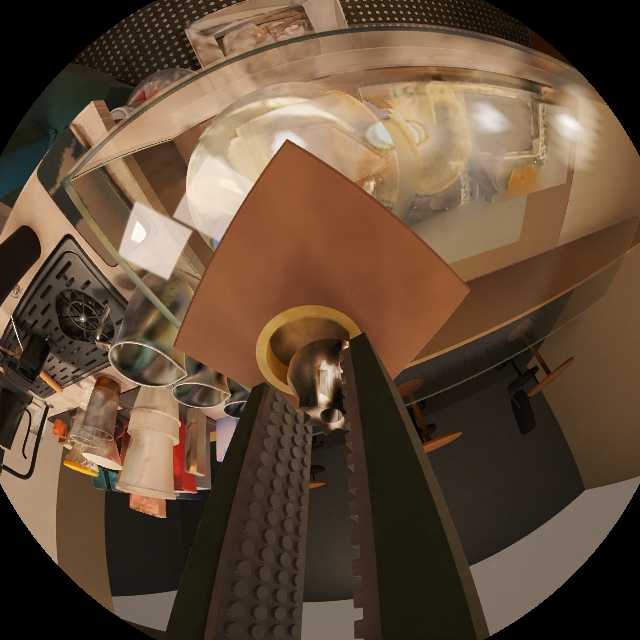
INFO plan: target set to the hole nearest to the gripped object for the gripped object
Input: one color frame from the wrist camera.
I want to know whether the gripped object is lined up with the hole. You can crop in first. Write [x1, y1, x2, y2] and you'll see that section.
[190, 260, 420, 490]
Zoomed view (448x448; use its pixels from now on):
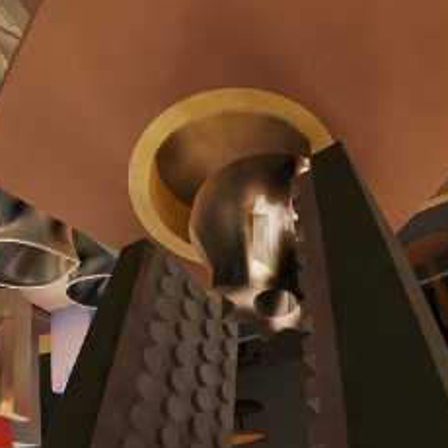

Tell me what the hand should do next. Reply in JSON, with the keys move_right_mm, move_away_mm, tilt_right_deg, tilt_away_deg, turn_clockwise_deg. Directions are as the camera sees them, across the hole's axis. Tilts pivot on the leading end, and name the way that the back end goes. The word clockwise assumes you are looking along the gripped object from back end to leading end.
{"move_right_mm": -5.4, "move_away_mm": -5.1, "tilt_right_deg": 5, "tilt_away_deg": 0, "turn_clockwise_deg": 0}
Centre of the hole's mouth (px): (235, 188)
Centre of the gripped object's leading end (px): (273, 223)
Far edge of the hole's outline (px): (245, 253)
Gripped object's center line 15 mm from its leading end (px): (274, 288)
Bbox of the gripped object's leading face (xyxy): [192, 153, 353, 280]
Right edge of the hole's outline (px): (322, 176)
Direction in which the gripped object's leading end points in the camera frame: [0.02, -0.43, 0.90]
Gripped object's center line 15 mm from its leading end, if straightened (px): (284, 287)
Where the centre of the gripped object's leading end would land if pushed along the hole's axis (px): (270, 208)
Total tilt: 5.5°
